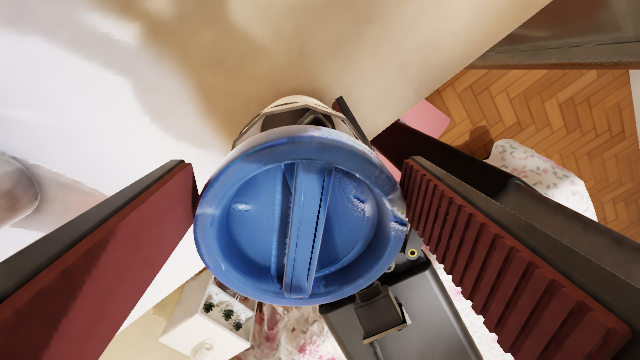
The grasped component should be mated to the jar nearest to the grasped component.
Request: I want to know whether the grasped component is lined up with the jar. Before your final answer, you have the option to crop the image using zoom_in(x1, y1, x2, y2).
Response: zoom_in(140, 70, 430, 360)
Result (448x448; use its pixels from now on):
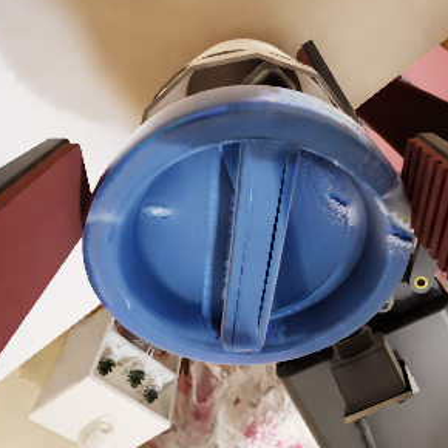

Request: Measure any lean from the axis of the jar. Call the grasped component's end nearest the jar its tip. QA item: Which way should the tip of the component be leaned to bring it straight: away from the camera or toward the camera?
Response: The tip should be leaned 3° away from the camera.

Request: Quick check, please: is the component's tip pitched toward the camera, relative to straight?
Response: Yes

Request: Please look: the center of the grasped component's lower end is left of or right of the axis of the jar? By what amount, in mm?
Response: Right, 0.2 mm

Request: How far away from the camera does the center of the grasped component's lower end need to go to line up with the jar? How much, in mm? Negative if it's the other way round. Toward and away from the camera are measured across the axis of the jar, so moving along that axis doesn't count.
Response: -9.6

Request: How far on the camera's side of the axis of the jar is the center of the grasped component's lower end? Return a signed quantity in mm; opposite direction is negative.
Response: -9.6

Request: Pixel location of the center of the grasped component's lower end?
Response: [253, 224]

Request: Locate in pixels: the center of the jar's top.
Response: [250, 171]

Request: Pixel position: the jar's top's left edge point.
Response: [133, 178]

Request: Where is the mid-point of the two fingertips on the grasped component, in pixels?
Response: [249, 160]

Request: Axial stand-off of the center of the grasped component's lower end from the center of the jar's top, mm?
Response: 17.9 mm

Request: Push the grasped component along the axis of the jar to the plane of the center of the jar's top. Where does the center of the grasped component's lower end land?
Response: [252, 196]

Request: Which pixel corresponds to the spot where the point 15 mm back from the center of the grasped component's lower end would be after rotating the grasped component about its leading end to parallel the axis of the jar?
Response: [255, 255]

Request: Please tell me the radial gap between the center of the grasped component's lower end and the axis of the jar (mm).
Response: 9.6 mm
